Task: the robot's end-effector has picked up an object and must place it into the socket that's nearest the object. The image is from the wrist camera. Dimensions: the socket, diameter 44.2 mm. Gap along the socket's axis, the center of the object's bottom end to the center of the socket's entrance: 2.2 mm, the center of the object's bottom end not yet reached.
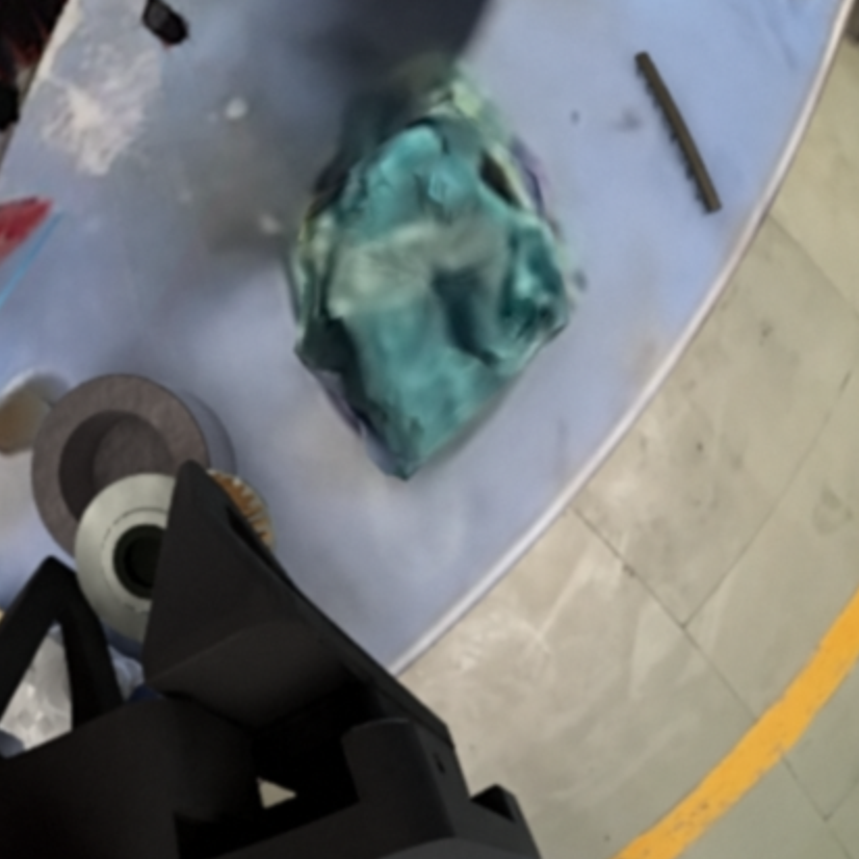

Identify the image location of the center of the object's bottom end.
(209, 537)

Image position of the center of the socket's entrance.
(113, 474)

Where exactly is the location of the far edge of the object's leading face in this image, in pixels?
(148, 547)

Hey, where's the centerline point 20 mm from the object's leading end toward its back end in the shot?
(188, 546)

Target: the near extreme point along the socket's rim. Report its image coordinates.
(173, 462)

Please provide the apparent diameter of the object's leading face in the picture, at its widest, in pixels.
135

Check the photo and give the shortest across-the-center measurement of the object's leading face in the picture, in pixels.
128

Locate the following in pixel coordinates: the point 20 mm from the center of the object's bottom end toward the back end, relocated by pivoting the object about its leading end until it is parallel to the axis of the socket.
(187, 545)

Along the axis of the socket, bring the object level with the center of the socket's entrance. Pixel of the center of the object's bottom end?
(211, 536)

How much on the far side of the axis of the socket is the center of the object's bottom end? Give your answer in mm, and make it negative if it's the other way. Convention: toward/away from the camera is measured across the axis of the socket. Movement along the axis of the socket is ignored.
-30.6

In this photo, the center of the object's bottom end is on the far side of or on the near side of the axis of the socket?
Near side

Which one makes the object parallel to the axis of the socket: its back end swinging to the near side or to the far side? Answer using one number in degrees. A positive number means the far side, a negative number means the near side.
1
